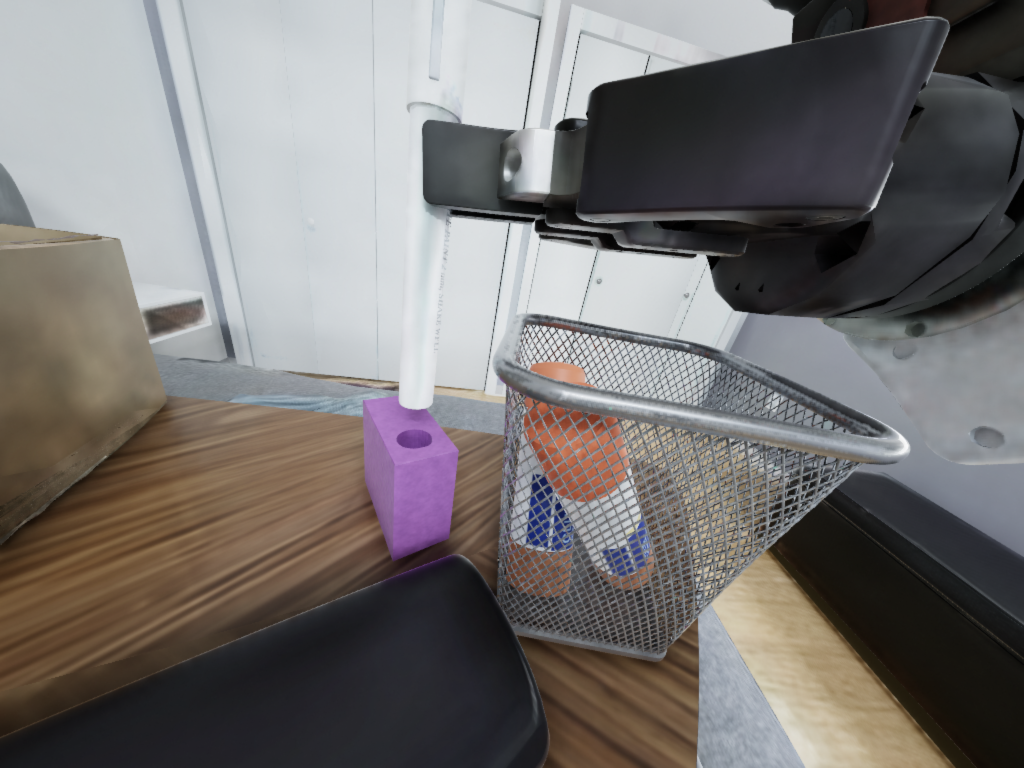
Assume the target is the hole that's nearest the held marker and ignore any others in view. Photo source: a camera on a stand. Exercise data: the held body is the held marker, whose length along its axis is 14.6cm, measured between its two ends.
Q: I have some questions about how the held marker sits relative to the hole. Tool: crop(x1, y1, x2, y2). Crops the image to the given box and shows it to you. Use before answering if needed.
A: crop(310, 280, 520, 490)
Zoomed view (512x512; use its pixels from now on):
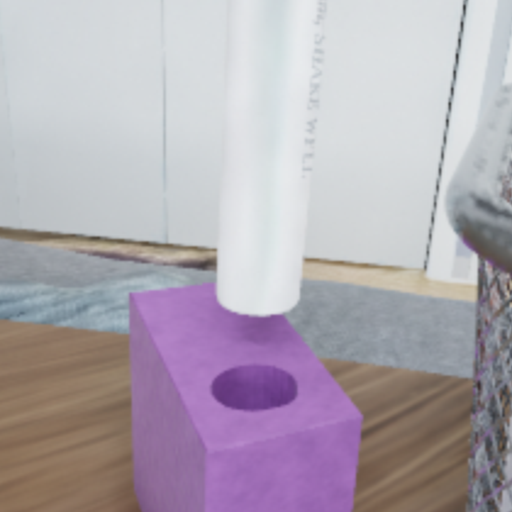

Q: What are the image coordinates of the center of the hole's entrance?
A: [256, 387]

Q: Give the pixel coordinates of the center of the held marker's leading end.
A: [258, 301]

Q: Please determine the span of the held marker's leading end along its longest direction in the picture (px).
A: 83

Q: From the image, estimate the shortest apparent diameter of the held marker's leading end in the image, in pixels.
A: 33

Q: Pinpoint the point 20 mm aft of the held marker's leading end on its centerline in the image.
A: [265, 190]

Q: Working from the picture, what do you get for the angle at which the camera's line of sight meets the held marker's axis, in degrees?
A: 65.6

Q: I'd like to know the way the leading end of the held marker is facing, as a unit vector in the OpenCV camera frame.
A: [-0.16, 0.93, 0.33]

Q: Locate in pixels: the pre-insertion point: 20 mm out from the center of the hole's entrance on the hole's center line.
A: [260, 287]

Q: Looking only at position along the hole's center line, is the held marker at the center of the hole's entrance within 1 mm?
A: no

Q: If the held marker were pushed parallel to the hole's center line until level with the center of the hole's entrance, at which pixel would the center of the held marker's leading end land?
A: [254, 382]

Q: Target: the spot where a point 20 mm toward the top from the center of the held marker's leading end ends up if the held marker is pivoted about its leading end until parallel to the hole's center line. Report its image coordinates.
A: [263, 192]

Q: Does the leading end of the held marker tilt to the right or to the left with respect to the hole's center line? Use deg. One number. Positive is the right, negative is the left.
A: -1.1

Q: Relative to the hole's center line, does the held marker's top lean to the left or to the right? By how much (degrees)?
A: 1.1 degrees right

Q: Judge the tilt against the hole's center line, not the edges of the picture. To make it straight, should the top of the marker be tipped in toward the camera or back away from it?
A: It should be tipped 3.1 degrees in toward the camera.

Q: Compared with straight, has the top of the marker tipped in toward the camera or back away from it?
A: It has tipped 3.1 degrees back away from the camera.

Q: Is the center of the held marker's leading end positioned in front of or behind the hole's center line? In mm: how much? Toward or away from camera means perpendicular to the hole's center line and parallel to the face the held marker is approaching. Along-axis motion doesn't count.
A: 2 mm behind

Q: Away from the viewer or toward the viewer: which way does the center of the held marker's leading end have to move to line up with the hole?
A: toward
